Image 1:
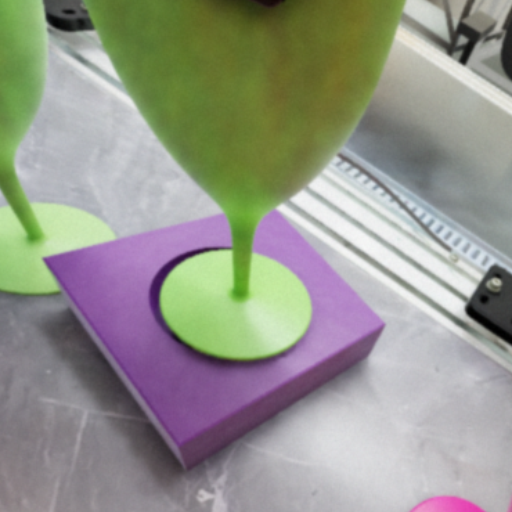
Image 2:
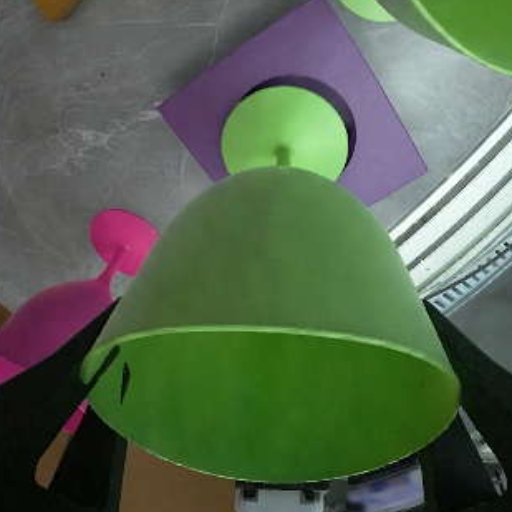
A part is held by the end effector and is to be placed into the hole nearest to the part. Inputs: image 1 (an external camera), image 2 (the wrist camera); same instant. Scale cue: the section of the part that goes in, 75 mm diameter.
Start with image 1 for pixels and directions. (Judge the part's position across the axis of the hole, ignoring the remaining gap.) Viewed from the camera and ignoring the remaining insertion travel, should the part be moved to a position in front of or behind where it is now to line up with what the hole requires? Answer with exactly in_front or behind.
behind
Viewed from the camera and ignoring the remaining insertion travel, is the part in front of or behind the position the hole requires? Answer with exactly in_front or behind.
in_front
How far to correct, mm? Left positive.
5.1 mm
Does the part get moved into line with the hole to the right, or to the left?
left
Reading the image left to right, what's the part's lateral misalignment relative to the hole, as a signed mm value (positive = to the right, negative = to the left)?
+5.1 mm
